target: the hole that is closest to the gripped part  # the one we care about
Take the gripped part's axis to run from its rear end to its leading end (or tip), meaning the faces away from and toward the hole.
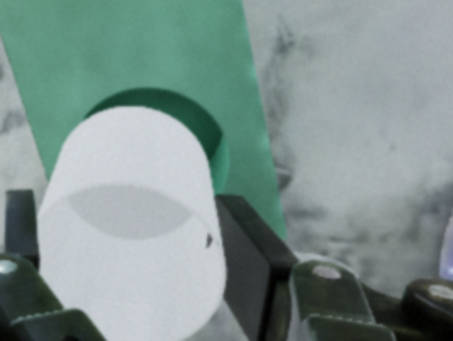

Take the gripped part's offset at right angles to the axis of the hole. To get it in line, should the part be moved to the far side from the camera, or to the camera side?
To the camera side, 4.3 mm.

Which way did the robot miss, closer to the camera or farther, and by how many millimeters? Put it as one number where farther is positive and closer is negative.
+4.3 mm

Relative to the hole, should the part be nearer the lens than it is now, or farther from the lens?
Nearer

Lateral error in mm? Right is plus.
-4.3 mm

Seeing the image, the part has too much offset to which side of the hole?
The left

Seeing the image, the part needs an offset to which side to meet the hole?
The right
